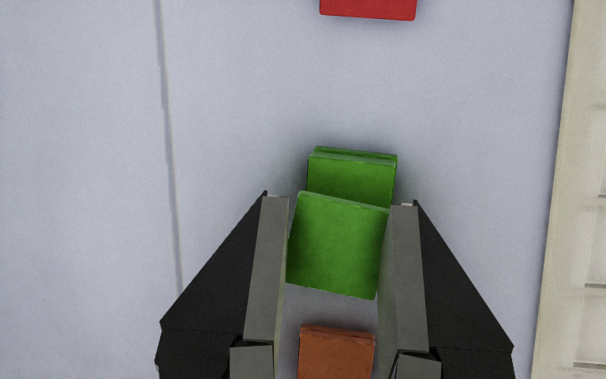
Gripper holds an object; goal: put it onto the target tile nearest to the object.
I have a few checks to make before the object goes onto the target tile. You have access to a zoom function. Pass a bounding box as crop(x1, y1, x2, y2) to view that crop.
crop(180, 90, 430, 340)
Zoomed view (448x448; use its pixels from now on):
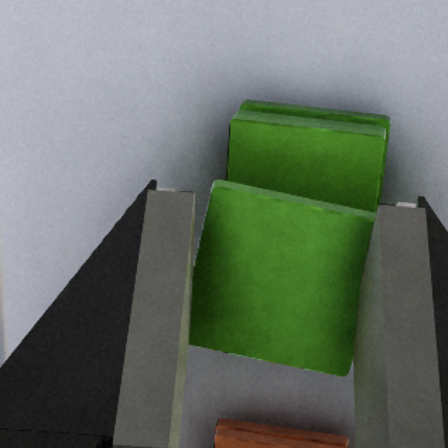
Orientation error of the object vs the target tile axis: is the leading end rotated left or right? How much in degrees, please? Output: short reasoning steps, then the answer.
Leading end at [282, 276]
10 mm back along its center line: [283, 310]
If it were straight, that would be at [273, 308]
The difference has a component of 9.7 px right
At about 7.39 px/mm, that's 9.7 / 7.39 = 1.3 mm
Its back end leans asin(1.3 / 10) = 7° that way, so its leading end points left
=> left, 7°
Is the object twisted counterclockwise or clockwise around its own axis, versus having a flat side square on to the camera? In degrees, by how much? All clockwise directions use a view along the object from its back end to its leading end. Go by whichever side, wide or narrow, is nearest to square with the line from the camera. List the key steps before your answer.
Across its leading end, its midline runs from [195, 257] to [368, 294]
Square to the camera, that would run from [193, 277] to [371, 274]
So it's rolled about 15° clockwise
=> clockwise, 15°
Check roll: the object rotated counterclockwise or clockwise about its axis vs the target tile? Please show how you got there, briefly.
Across its leading end, its midline runs from [195, 257] to [368, 294]
Matched to the target tile, that would run from [193, 269] to [371, 282]
So it's rolled about 9° clockwise
=> clockwise
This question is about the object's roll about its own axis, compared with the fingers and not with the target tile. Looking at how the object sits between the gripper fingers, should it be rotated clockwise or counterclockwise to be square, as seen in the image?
Counterclockwise
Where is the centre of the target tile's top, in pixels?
[299, 199]
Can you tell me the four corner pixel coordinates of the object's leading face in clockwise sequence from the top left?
[213, 177], [392, 215], [346, 368], [177, 333]
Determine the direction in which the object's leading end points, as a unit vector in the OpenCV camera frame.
[0.04, -0.38, 0.92]
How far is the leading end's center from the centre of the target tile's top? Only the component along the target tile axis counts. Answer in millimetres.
28.2 mm
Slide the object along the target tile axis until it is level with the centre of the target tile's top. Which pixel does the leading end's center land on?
[302, 201]
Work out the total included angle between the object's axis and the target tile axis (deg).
8°
